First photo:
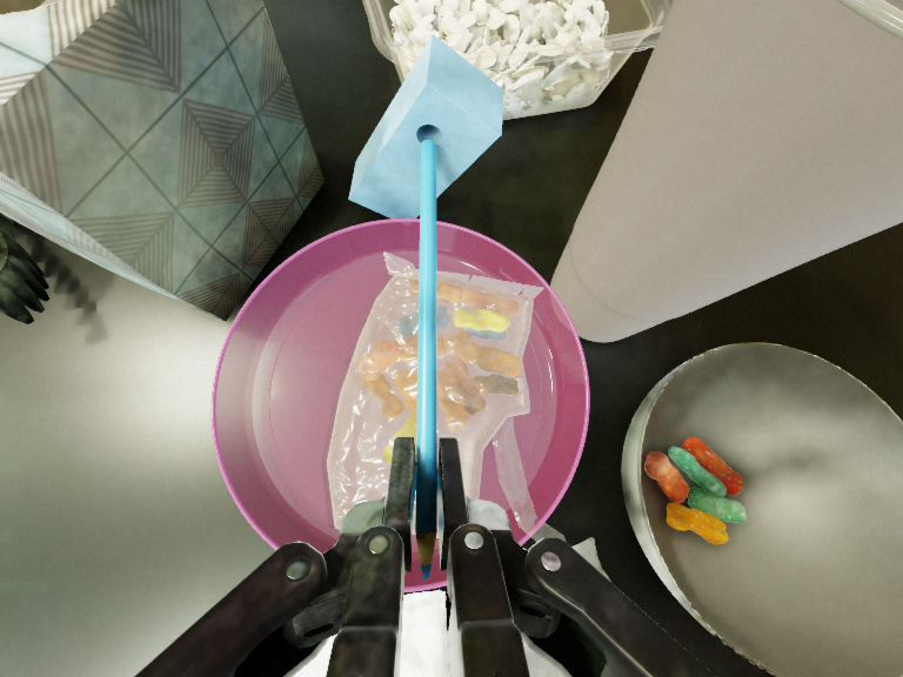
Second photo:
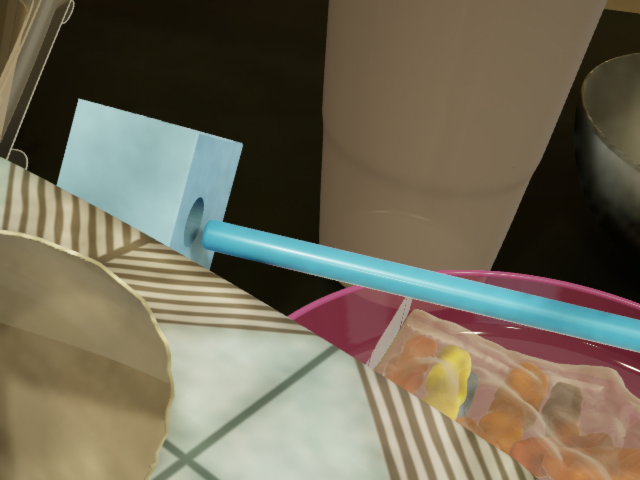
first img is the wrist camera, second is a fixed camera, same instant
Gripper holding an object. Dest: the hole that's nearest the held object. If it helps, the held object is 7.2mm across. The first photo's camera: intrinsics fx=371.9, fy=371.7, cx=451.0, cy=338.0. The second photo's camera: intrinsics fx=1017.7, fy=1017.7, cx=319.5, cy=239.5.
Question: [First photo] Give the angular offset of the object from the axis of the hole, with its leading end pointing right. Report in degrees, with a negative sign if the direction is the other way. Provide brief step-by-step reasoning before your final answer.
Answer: Leading end at (428, 144)
50 mm back along its center line: (428, 237)
If it were straight, that would be at (417, 236)
The difference has a component of 10.5 px right
At about 2.37 px/mm, that's 10.5 / 2.37 = 4.4 mm
Its rear end leans asin(4.4 / 50) = 5° that way, so its leading end points left
=> -5

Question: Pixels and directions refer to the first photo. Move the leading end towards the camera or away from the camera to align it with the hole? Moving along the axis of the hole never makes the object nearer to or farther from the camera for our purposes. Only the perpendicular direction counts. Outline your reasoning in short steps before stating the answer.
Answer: The first photo: leading end at (428, 144), hole at (429, 135)
The second photo: leading end at (204, 233), hole at (193, 222)
Let g be the gap along the axis, d the offset away from the first photo's camera, and s the offset to the right in the first photo
s ≈ 0.1 mm
In the first photo it looks 3.6 mm out along the axis: 0.69 g + 0.73 d = 3.6
In the second photo it looks 3.2 mm out along the axis: 0.96 g + 0.14 d + 0.24 s = 3.2
Solving: g = 3.0 mm, d = 2.1 mm
=> Towards
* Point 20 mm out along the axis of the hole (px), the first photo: (425, 170)
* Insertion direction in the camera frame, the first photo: [0.07, -0.95, 0.32]
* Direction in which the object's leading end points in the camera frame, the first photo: [-0.01, -0.95, 0.31]
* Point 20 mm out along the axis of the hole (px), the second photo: (274, 245)
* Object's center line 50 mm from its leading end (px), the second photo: (413, 282)
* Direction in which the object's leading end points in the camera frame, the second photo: [-0.97, -0.23, 0.08]
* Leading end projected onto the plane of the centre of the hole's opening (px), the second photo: (193, 230)
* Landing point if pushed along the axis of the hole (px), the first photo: (429, 139)
